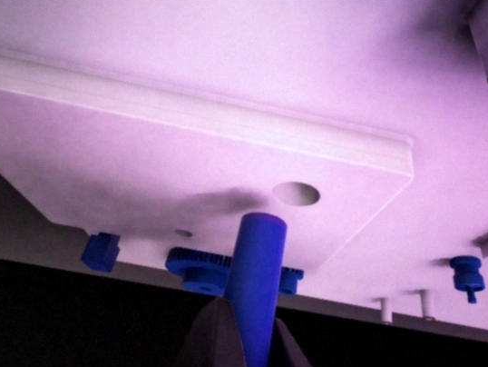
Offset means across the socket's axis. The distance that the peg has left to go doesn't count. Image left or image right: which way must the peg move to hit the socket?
Image right
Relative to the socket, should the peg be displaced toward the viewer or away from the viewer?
Toward the viewer
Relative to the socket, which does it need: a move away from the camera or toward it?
toward
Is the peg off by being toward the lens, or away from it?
Away from the lens, 2 mm.
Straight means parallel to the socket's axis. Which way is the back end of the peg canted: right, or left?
It's canted left.
